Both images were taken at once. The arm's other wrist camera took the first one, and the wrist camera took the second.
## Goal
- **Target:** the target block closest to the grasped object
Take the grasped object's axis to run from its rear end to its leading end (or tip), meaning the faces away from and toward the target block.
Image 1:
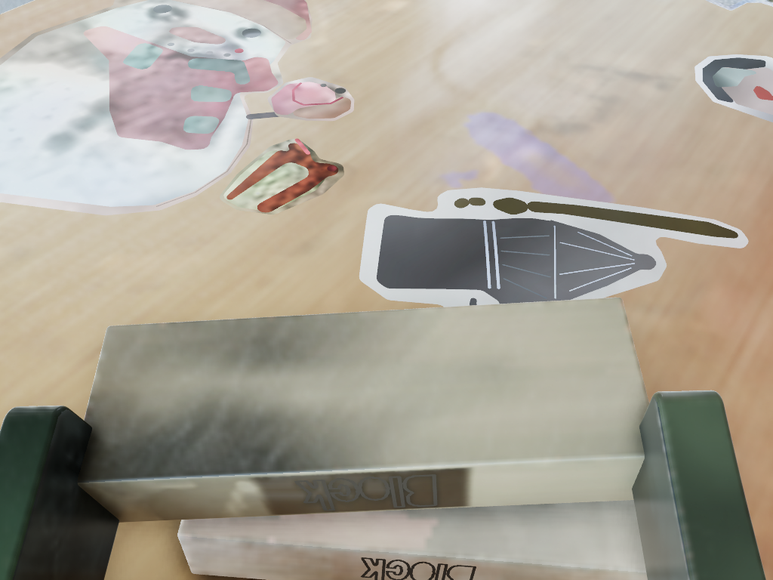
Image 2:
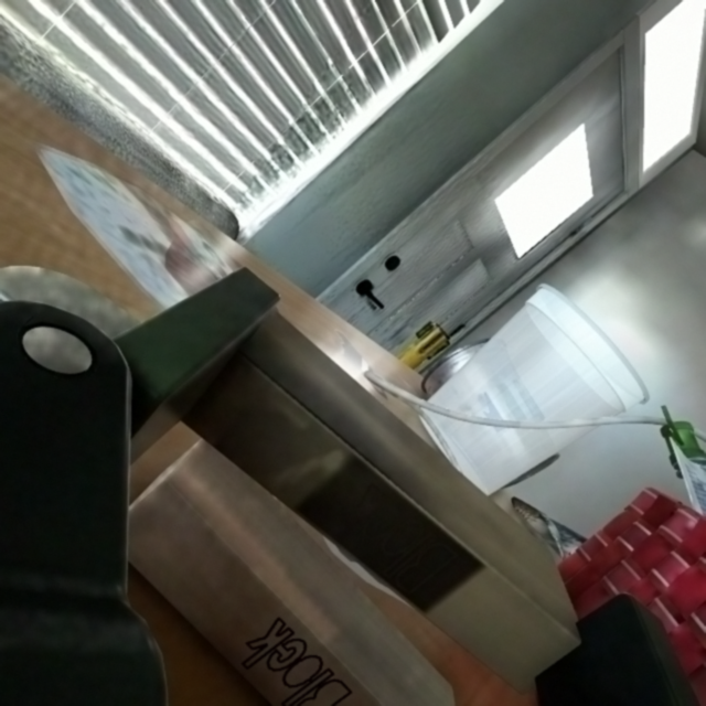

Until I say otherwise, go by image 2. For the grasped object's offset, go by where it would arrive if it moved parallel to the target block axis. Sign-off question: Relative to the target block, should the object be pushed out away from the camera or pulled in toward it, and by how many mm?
Out away from the camera, 4 mm

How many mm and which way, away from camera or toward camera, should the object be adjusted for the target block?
4 mm away from the camera.

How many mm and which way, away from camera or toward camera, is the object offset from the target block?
4 mm toward the camera.

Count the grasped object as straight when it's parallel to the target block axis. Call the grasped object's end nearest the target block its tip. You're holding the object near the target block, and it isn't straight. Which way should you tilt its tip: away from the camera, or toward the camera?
toward

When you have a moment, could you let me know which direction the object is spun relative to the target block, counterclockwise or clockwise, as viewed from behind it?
Counterclockwise

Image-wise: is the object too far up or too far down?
Too far up

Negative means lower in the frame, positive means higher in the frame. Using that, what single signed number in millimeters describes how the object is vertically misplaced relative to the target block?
+8 mm
